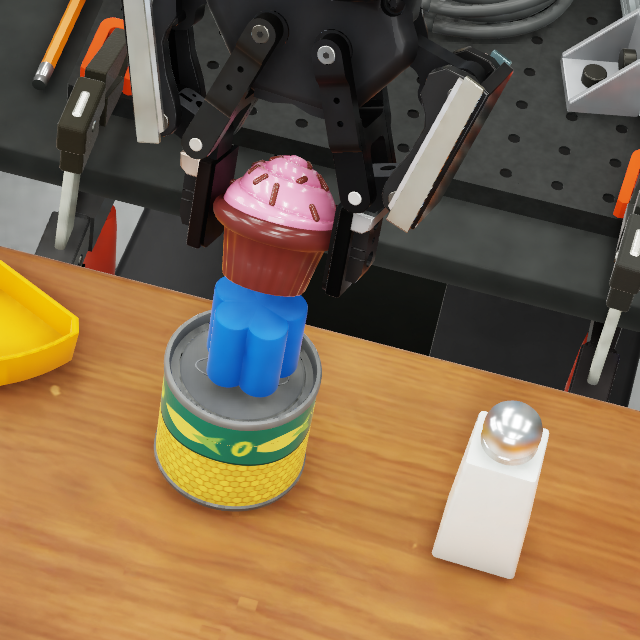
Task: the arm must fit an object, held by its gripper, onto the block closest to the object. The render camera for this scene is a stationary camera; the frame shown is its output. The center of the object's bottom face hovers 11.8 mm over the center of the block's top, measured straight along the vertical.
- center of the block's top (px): [258, 302]
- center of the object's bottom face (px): [262, 282]
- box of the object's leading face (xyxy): [221, 267, 304, 297]
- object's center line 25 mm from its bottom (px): [278, 221]
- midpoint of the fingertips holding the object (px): [271, 267]
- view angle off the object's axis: 75 degrees
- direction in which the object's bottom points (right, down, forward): [-0.25, 0.93, 0.26]
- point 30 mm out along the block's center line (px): [267, 250]
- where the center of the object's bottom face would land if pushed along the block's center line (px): [259, 302]
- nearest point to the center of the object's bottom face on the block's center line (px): [262, 282]
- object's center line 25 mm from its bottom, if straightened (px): [270, 238]
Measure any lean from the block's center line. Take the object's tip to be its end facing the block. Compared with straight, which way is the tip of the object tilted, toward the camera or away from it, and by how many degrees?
Toward the camera, 32°
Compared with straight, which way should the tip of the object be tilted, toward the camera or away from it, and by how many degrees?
Away from the camera, 32°
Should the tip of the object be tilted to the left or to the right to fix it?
The tip should be tilted to the right.
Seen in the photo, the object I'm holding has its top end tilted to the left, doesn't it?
No
